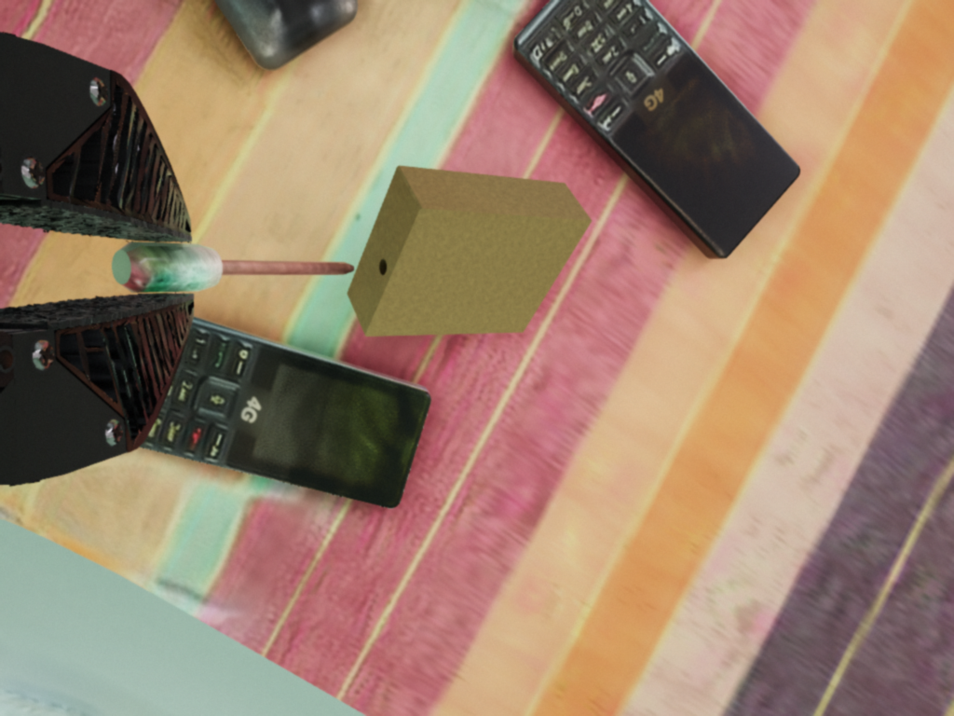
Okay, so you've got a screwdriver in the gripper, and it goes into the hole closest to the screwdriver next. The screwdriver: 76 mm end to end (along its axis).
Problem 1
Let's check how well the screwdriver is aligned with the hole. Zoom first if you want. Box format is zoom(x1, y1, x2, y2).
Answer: zoom(240, 190, 410, 360)
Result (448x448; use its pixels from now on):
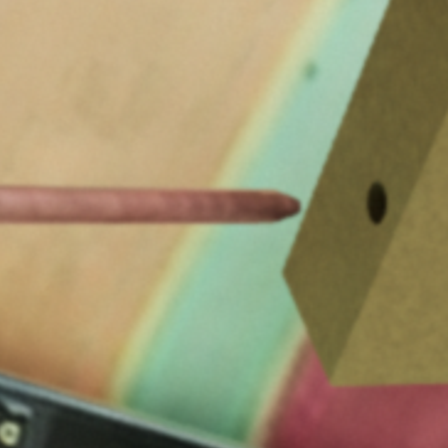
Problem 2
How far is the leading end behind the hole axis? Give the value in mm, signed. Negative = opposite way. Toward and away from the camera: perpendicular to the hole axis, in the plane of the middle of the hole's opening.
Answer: +8
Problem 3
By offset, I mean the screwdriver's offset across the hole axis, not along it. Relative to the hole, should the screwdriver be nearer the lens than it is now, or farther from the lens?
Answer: Nearer
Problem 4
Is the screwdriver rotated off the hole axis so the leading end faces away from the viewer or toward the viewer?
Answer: Away
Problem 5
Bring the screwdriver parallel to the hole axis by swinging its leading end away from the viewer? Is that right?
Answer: No
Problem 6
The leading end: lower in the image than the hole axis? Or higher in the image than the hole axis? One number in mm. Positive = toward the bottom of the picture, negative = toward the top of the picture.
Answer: +1
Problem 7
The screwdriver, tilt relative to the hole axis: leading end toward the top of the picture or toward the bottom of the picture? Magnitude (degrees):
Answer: Up, 1°
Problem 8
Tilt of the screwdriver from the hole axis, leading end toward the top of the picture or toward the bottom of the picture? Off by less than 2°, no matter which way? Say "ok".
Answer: ok
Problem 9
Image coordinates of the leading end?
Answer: [295, 206]
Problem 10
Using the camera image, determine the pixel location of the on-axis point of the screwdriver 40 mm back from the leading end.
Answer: [17, 205]
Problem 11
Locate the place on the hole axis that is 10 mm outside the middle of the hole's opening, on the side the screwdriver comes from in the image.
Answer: [296, 200]
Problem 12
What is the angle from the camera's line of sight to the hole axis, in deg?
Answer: 63°
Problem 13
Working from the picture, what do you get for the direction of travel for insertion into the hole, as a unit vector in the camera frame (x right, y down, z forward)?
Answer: [0.83, -0.04, 0.55]
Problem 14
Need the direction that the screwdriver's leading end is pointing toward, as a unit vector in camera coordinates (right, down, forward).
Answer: [0.58, -0.09, 0.81]
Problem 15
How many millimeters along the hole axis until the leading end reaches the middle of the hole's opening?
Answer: 7 mm
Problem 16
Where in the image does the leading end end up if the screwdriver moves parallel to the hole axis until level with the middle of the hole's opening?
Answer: [346, 207]
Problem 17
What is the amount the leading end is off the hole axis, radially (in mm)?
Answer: 8 mm
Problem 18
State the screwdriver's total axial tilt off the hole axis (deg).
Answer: 22°
